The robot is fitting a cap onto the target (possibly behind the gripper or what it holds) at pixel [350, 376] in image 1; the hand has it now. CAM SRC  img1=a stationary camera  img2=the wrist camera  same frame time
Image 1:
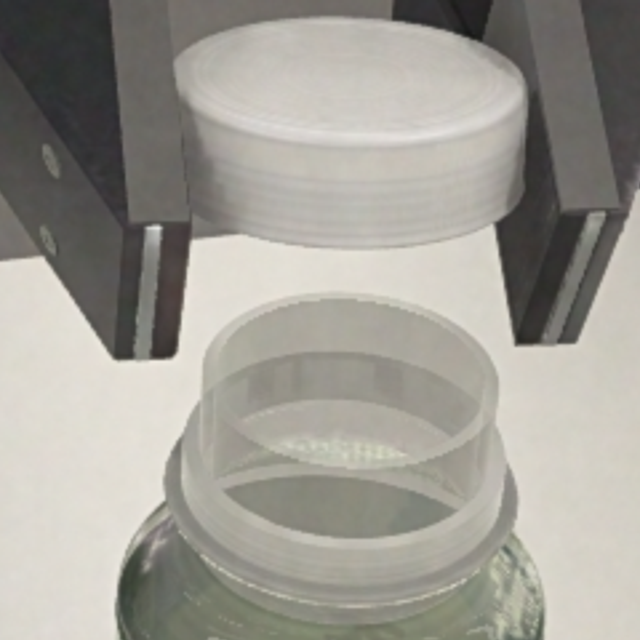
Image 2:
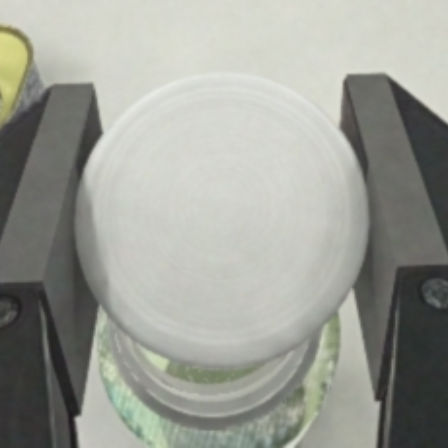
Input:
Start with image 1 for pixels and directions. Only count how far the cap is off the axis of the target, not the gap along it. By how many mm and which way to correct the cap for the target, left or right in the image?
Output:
2.7 mm right

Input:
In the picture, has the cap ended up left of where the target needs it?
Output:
Yes

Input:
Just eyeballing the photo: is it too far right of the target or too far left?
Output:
It's too far left.

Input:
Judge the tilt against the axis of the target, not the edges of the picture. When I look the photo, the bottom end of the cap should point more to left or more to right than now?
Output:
left

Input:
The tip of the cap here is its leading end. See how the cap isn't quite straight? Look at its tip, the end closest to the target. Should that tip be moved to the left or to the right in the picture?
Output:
Left

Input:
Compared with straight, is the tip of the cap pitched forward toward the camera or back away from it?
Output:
The tip is pitched forward toward the camera.

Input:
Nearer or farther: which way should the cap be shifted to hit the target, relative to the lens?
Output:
Farther

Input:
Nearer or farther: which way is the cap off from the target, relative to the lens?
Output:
Nearer

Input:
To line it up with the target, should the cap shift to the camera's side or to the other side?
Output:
the other side
